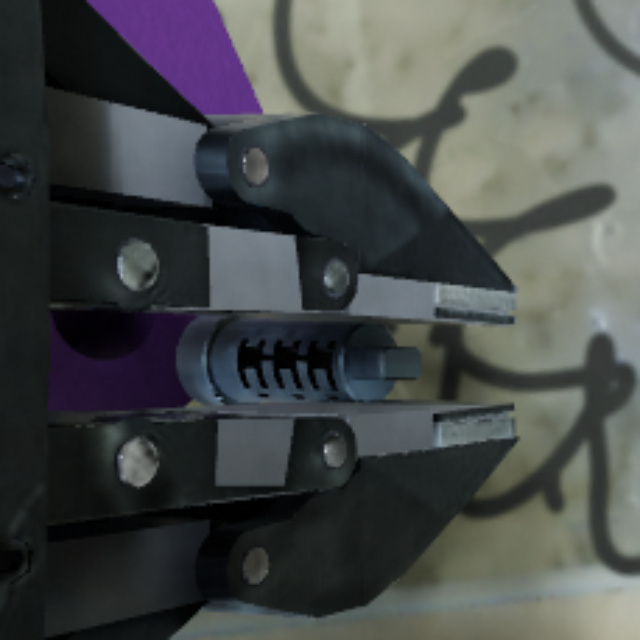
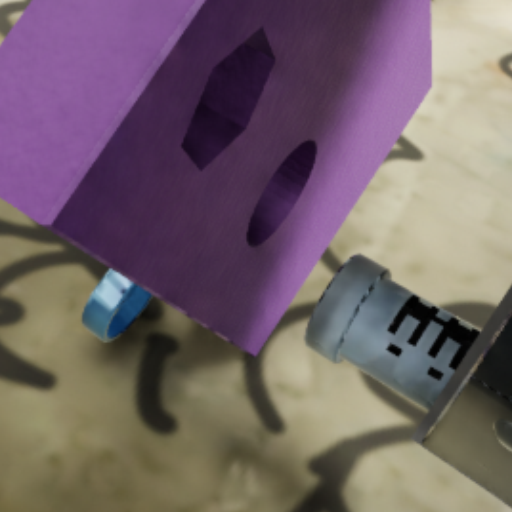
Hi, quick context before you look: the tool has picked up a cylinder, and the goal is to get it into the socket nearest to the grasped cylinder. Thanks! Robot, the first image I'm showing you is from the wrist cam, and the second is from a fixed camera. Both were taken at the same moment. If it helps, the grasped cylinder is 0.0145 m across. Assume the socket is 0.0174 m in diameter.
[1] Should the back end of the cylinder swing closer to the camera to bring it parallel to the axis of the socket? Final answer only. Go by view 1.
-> No
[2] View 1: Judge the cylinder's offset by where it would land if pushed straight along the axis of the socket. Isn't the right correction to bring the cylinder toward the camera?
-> Yes
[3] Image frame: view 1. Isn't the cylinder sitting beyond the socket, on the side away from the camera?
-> Yes
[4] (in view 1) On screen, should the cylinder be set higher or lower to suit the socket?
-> higher
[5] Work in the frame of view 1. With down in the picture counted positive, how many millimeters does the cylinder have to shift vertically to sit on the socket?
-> -8.1 mm
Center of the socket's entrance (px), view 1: (106, 301)
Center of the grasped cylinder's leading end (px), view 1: (216, 359)
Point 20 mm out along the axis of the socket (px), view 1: (229, 304)
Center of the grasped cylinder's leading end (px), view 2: (332, 299)
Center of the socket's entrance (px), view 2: (282, 194)
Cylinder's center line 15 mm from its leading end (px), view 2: (430, 356)
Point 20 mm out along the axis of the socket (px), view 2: (404, 266)
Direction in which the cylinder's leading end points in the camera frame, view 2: [-0.82, -0.47, 0.33]
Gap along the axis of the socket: 0.0143 m
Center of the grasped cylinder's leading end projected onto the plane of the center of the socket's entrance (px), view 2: (245, 245)
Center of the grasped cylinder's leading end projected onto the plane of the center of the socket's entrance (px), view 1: (130, 356)
